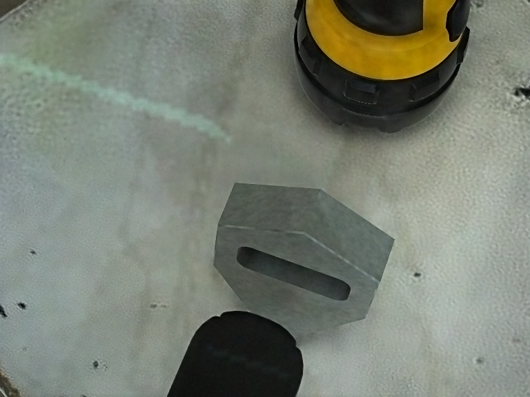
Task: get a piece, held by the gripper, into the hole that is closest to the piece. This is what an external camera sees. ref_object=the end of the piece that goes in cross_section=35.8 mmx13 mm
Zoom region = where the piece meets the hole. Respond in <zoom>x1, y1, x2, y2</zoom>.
<zoom>200, 177, 420, 397</zoom>
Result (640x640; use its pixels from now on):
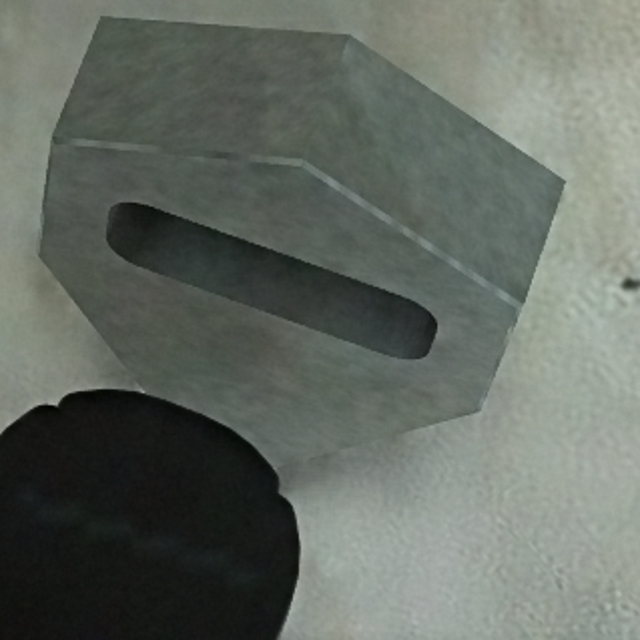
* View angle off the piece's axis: 71°
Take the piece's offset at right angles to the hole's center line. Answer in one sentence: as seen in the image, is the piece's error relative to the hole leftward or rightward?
Its error is leftward.
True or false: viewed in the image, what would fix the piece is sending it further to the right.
True
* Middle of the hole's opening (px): (269, 281)
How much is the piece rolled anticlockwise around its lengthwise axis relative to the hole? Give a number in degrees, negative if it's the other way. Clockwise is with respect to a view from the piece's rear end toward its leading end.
0
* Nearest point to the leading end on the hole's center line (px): (219, 416)
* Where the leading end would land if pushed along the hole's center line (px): (233, 282)
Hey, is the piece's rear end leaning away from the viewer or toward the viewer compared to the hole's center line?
Away
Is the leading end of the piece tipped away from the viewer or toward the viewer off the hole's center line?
Toward
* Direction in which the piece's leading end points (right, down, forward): [0.36, -0.84, 0.40]
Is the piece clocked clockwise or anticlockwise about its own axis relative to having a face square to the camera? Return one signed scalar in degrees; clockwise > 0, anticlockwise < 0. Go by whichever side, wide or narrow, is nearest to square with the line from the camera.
-4
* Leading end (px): (182, 416)
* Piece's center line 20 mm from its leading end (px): (118, 571)
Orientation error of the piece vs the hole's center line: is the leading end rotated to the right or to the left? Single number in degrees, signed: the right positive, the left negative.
1
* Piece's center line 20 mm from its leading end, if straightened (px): (123, 571)
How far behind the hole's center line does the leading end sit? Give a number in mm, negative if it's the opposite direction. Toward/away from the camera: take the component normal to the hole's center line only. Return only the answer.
3.8
